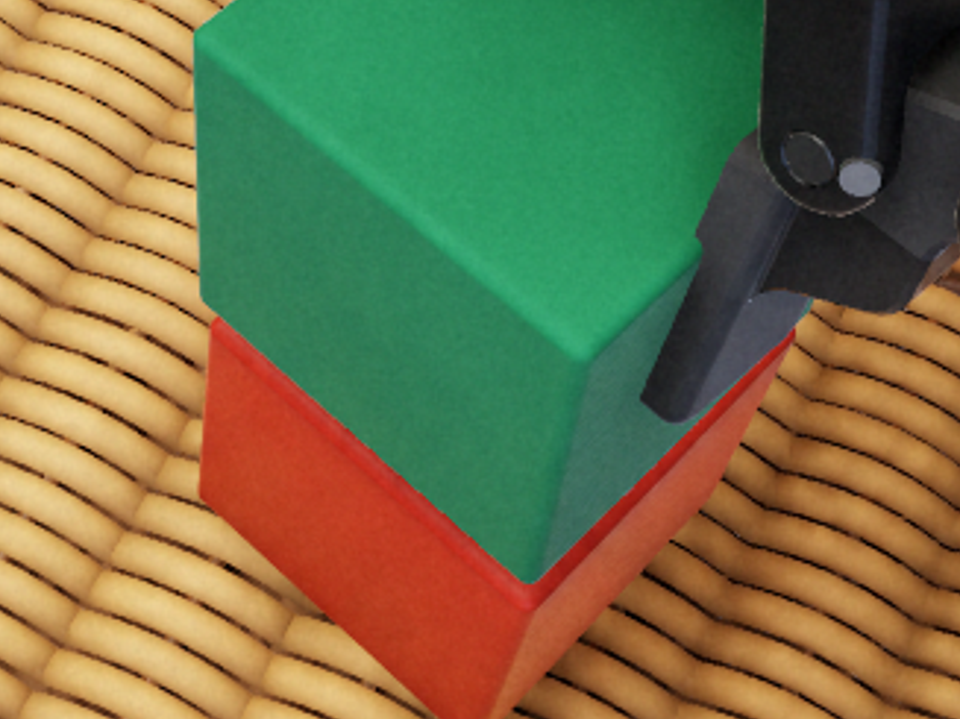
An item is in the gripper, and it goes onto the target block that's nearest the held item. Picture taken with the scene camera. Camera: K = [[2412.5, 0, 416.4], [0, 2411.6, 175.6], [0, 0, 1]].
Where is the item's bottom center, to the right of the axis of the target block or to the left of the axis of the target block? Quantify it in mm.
Left, 0.9 mm

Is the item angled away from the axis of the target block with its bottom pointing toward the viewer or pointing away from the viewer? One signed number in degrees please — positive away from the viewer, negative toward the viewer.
-2

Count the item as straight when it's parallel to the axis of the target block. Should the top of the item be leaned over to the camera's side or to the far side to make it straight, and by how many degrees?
To the camera's side, 2 degrees.

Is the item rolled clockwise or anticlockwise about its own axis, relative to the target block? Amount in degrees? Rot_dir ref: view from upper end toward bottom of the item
Clockwise, 1 degree

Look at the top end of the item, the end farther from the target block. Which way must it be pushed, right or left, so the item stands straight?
Right

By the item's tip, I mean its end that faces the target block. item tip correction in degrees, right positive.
-3

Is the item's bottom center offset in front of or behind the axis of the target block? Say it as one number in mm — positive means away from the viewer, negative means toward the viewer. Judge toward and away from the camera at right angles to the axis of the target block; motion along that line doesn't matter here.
-2.3

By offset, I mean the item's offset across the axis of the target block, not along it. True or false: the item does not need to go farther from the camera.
False
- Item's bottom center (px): (506, 304)
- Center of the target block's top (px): (508, 324)
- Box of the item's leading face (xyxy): [193, 53, 814, 594]
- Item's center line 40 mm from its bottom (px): (543, 98)
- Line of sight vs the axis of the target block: 29 degrees
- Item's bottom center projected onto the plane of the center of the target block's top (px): (496, 339)
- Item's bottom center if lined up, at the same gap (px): (518, 289)
